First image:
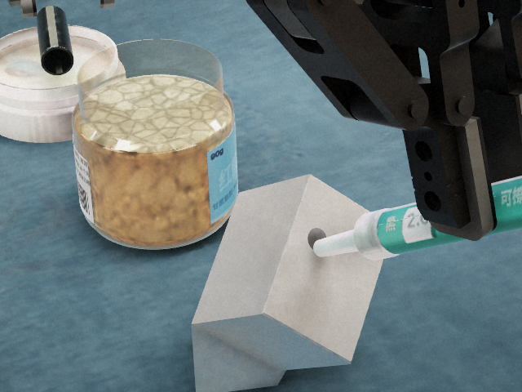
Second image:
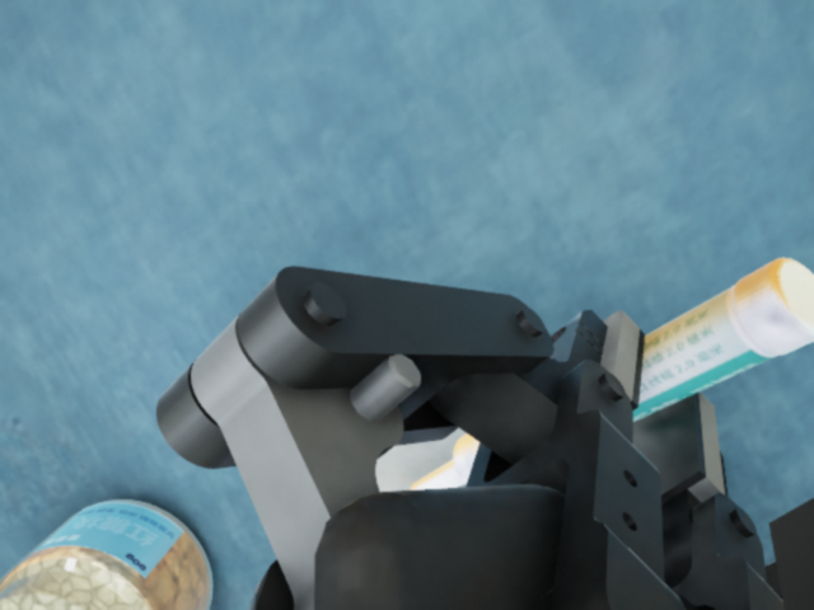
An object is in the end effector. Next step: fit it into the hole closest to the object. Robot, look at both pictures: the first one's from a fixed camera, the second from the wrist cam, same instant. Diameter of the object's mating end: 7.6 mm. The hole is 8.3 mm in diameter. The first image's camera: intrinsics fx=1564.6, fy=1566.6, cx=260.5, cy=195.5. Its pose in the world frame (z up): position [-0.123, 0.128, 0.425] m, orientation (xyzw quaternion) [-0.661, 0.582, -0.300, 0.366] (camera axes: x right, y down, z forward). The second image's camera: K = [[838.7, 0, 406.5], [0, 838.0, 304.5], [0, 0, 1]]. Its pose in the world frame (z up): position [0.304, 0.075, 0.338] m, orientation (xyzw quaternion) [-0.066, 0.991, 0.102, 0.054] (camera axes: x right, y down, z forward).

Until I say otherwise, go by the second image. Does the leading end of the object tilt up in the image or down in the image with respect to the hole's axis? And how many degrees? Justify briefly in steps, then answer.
Leading end at (418, 492)
50 mm back along its center line: (523, 438)
If it were straight, that would be at (522, 432)
The difference has a component of 5.8 px down in the image
At about 4.09 px/mm, that's 5.8 / 4.09 = 1.4 mm
Its tail end leans asin(1.4 / 50) = 2° that way, so its leading end points up in the image
So: up, 2 degrees
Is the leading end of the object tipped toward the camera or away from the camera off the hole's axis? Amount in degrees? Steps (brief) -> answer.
If it were straight, the object would be seen about 37° from end-on
It's seen about 36° from end-on
Its tail end leans 37 - 36 = 1° toward the camera, so its leading end points away from the camera
So: away, 1 degree
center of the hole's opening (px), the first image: (317, 239)
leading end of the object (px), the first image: (320, 248)
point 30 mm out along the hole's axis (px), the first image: (371, 228)
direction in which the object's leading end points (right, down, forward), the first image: [-0.54, 0.16, 0.83]
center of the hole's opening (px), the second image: (409, 498)
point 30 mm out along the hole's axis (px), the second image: (467, 464)
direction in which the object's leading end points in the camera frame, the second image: [-0.51, 0.43, 0.74]
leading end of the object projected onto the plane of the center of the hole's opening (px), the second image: (416, 493)
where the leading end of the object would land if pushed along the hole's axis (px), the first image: (318, 248)
